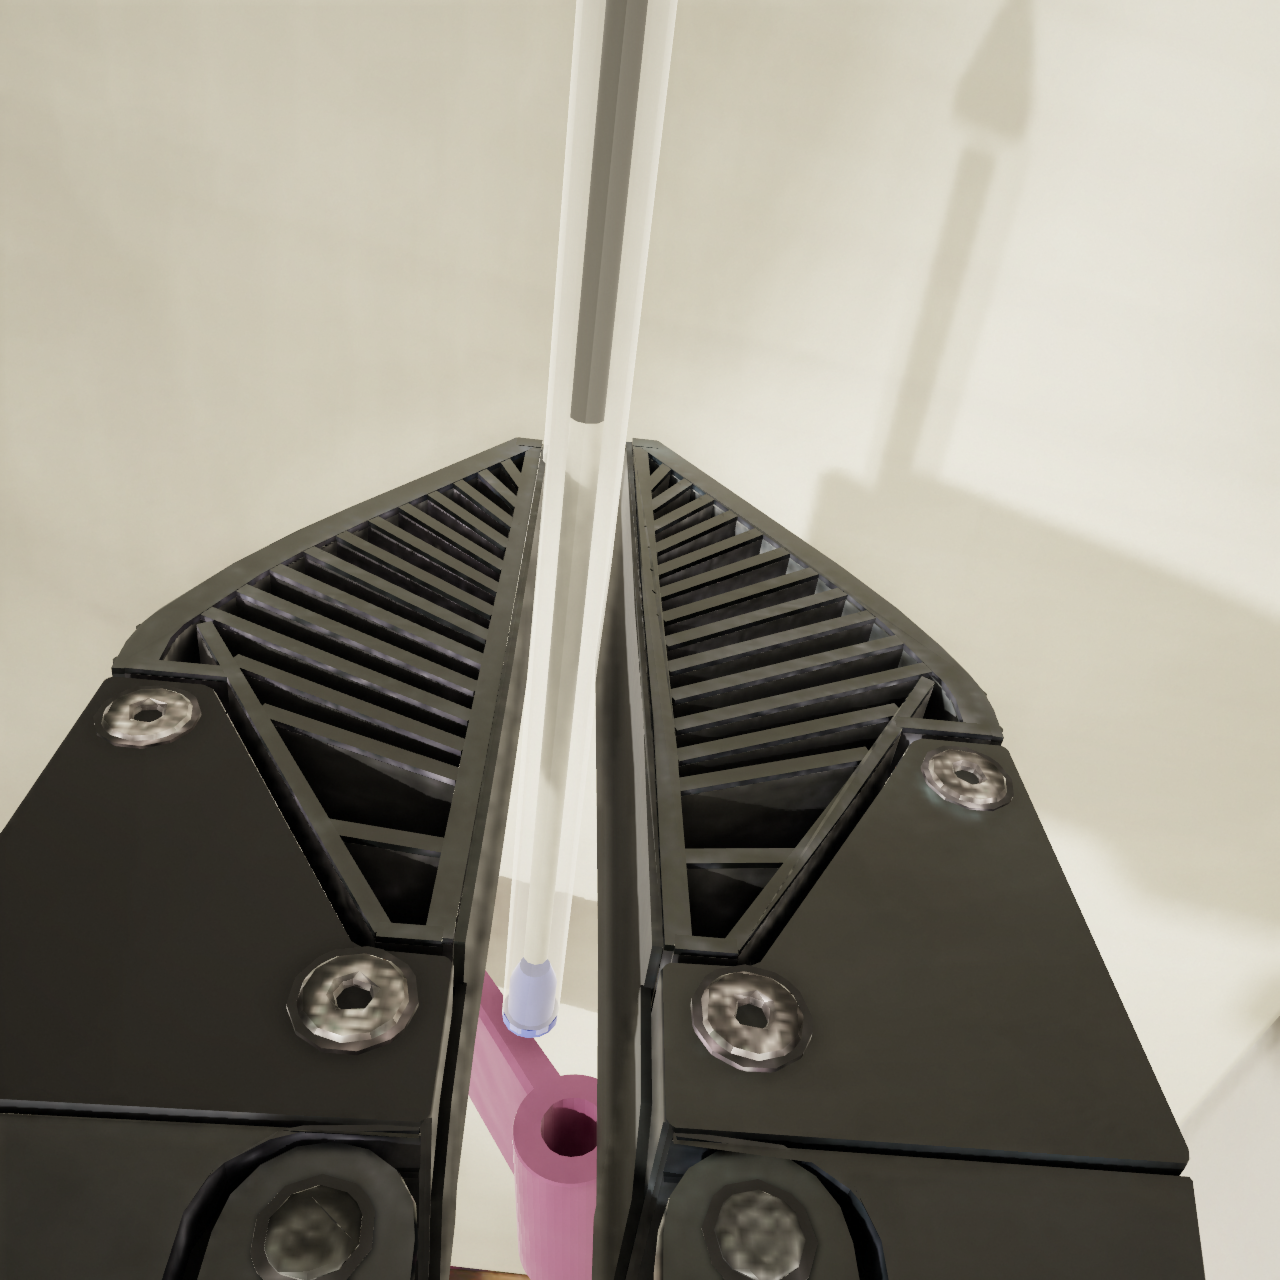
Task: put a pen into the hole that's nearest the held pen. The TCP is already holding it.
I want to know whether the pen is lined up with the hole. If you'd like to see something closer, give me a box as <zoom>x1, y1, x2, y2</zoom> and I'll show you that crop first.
<zoom>320, 810, 790, 1280</zoom>
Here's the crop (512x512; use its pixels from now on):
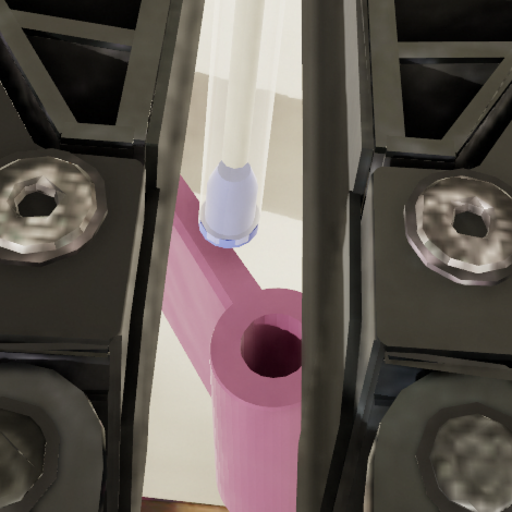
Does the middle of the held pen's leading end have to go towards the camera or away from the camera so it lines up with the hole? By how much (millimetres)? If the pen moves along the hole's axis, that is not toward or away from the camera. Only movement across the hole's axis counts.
towards, 7.5 mm
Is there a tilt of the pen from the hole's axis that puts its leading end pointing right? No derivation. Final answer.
no
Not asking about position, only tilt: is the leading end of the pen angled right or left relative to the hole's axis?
left
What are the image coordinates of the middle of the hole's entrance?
(275,344)
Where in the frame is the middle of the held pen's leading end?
(228,227)
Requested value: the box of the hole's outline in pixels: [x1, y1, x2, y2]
[239, 313, 310, 377]
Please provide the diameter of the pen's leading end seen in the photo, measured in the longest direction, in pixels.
61 px
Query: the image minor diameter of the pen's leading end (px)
51 px
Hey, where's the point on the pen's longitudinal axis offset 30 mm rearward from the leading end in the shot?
(245,54)
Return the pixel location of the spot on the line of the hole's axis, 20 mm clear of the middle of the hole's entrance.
(275,244)
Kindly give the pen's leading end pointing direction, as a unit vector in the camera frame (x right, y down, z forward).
[-0.12, 0.83, 0.55]
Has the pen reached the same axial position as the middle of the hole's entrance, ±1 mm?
no
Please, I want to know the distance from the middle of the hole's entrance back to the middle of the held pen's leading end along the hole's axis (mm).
13.7 mm
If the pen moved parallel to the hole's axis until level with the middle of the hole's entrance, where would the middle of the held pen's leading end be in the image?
(230,294)
